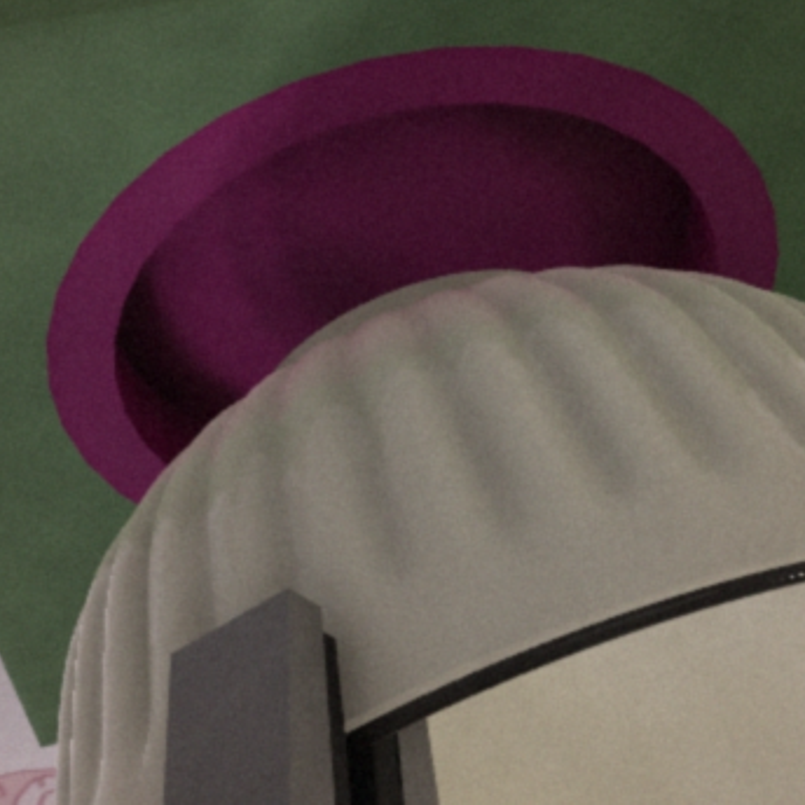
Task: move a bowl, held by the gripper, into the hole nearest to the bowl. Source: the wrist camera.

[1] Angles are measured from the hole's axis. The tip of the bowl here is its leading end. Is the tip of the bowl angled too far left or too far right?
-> Too far left
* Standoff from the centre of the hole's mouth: 7.3 mm
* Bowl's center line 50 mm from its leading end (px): x=567, y=743
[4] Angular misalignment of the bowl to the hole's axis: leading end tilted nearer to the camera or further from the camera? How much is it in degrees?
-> Nearer, 8°
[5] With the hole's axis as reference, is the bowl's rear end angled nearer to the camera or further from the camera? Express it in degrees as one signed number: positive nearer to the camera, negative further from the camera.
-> -8
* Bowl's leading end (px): x=425, y=387
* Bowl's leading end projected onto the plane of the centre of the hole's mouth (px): x=414, y=344
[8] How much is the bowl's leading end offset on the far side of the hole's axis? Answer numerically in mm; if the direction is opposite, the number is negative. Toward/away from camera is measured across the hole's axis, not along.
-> 0.6
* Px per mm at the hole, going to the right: 7.8
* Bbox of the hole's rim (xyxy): [114, 104, 716, 522]
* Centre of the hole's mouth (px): x=424, y=338
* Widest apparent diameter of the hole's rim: 615 px
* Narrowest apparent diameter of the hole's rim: 400 px
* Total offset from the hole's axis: 1.5 mm
